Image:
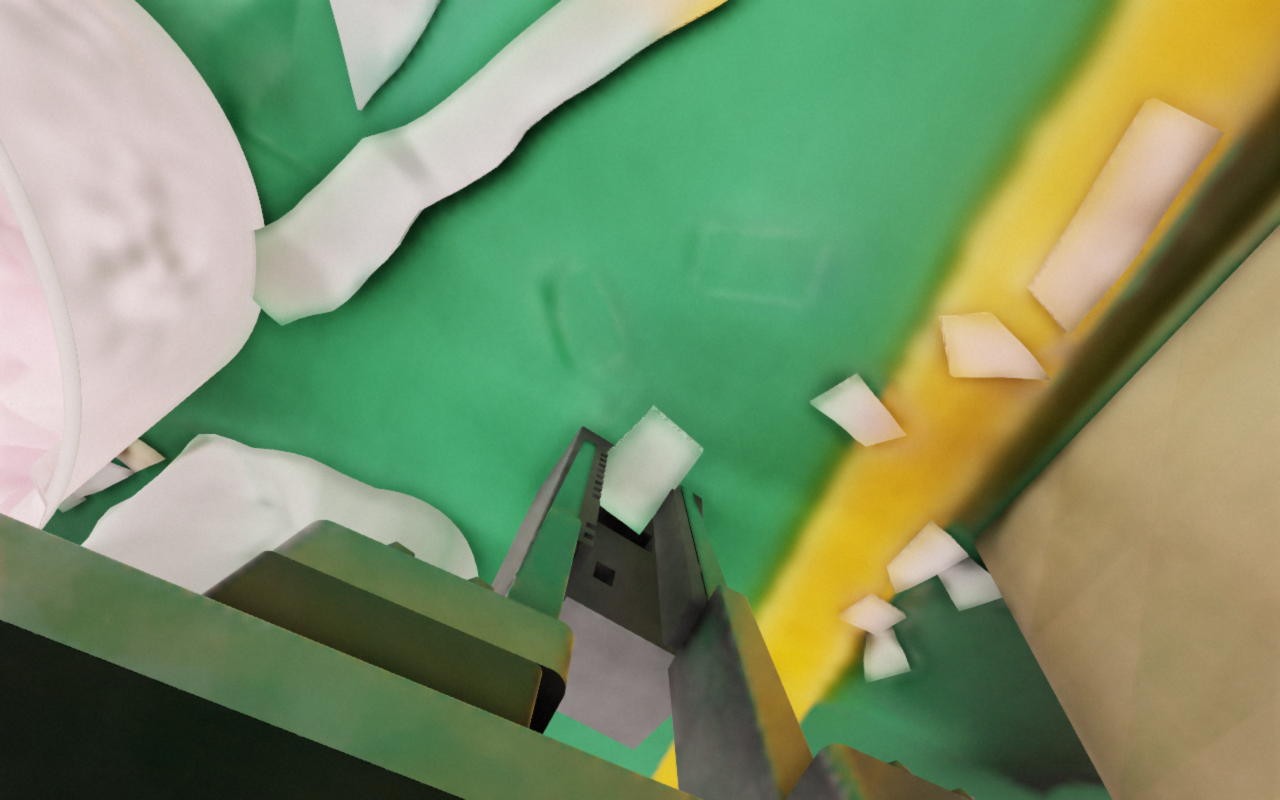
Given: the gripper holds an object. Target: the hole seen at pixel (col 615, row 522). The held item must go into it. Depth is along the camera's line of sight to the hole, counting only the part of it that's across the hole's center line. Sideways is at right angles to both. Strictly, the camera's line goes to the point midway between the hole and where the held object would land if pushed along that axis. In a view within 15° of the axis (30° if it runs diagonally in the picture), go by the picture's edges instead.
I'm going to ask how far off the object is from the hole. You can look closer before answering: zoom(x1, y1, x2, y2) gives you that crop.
zoom(470, 390, 740, 660)
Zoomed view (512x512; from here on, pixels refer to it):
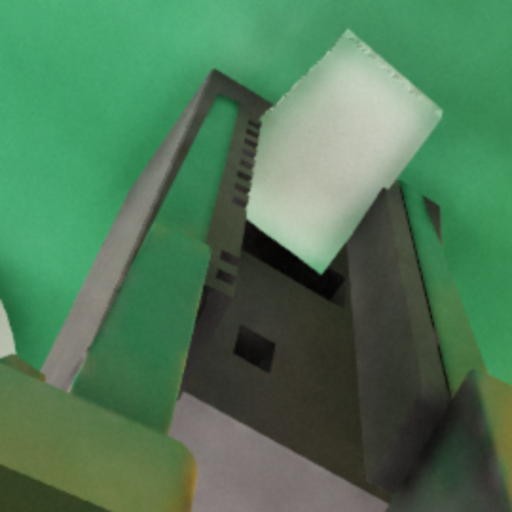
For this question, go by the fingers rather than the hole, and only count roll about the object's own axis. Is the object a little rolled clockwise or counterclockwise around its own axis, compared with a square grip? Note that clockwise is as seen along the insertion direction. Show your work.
Across its leading end, its midline runs from [205, 180] to [322, 270]
Square in the fingers, that would run from [202, 186] to [324, 263]
So it's rolled about 8° clockwise
Answer: Clockwise
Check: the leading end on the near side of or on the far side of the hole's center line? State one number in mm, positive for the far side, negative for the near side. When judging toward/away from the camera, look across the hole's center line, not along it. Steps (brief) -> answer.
Leading end at [264, 225], hole at [275, 251]
Gap along the axis ≈ 9.5 mm
Pushed straight in, it lands at [233, 265]
Its miss has a component of 37.8 px to the near side
Scale that way ≈ 3.64 px/mm
Offset = 37.8 / 3.64 = 10.4 mm
Answer: -10.4
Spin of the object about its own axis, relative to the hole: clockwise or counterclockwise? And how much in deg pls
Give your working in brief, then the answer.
Across its leading end, its midline runs from [205, 180] to [322, 270]
Matched to the hole, that would run from [202, 186] to [324, 263]
So it's rolled about 8° clockwise
Answer: Clockwise, 8°
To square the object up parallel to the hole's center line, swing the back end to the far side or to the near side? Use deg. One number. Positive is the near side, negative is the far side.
-3
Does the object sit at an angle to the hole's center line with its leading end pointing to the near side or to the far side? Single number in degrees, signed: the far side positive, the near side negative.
3
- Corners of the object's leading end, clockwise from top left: [209, 175], [324, 264], [320, 276], [202, 185]
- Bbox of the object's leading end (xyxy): [202, 175, 324, 276]
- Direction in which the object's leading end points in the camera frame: [-0.57, 0.71, 0.42]
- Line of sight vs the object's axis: 54°
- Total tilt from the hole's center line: 4°
